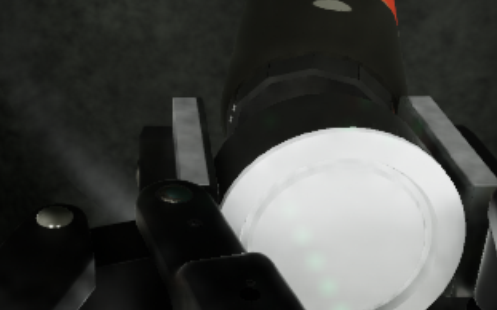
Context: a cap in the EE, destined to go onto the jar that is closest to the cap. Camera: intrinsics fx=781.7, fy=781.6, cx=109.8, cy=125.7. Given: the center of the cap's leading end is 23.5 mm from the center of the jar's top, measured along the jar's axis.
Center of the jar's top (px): (310, 143)
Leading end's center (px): (316, 197)
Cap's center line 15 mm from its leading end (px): (335, 240)
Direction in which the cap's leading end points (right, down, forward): [0.03, -0.40, 0.92]
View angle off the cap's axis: 31 degrees
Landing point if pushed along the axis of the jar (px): (318, 130)
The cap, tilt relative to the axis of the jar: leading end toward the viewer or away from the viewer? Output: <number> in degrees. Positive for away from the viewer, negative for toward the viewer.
8
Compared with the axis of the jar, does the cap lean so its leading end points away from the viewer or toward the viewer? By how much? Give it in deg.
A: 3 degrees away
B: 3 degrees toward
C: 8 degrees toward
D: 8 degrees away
D
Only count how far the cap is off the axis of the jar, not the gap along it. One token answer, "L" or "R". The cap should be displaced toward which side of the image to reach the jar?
L
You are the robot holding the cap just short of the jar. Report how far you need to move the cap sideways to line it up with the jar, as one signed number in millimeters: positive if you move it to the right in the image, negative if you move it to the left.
-1.5 mm
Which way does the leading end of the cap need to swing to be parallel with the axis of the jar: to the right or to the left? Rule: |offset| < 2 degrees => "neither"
Right
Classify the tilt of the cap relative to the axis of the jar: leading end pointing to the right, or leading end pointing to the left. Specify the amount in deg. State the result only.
Left, 13 degrees
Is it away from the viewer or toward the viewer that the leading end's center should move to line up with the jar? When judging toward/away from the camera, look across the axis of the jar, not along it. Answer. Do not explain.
Away
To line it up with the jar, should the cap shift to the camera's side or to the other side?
the other side
